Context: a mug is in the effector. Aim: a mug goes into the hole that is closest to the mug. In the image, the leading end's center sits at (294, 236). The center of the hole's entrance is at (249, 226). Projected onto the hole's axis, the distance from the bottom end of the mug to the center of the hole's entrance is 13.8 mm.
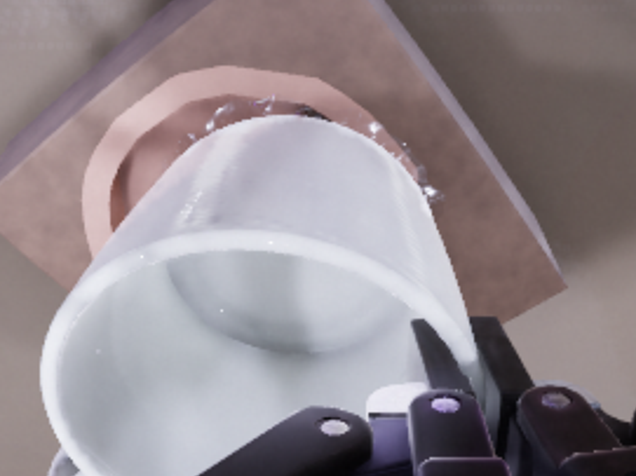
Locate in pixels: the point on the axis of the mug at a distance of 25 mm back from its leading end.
(284, 292)

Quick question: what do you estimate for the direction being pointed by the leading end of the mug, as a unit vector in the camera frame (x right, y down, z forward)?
[0.07, -0.61, 0.79]

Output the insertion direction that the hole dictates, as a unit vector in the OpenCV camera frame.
[-0.04, -0.64, 0.77]

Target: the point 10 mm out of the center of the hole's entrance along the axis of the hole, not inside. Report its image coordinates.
(248, 246)

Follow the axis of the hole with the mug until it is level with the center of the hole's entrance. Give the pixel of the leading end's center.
(292, 208)

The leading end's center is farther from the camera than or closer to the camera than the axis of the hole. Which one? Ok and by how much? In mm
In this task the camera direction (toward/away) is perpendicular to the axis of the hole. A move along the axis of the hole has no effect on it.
5.9 mm closer

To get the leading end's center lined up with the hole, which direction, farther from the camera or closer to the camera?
farther

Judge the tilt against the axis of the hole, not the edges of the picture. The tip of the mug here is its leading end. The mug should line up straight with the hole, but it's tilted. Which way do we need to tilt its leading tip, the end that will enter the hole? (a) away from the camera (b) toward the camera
b

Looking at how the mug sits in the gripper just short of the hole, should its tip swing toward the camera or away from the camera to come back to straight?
Its tip should swing 2° toward the camera.

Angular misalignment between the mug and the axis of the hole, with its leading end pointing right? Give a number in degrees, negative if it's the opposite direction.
+7

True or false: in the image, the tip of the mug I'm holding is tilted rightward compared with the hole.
True
